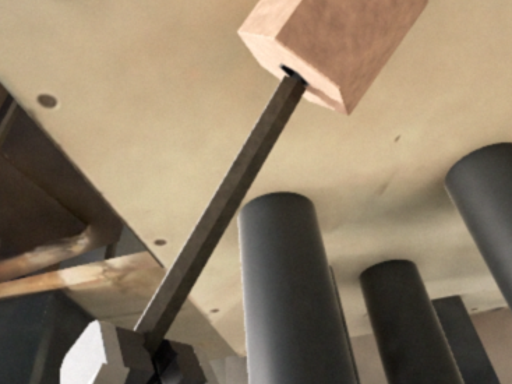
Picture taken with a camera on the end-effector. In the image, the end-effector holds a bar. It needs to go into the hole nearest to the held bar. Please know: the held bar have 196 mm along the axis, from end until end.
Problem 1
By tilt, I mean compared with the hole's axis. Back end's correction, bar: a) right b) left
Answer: b
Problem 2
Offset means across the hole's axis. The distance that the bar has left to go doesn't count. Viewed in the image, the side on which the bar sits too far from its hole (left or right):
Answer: Right
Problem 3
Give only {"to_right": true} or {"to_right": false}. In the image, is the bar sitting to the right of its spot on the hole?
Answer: {"to_right": true}
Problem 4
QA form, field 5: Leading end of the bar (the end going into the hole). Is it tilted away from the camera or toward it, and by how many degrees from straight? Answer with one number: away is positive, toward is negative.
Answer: 9°
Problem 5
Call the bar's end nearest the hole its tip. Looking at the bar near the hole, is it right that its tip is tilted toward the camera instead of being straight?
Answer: No
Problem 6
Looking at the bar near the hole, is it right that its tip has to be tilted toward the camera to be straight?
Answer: Yes
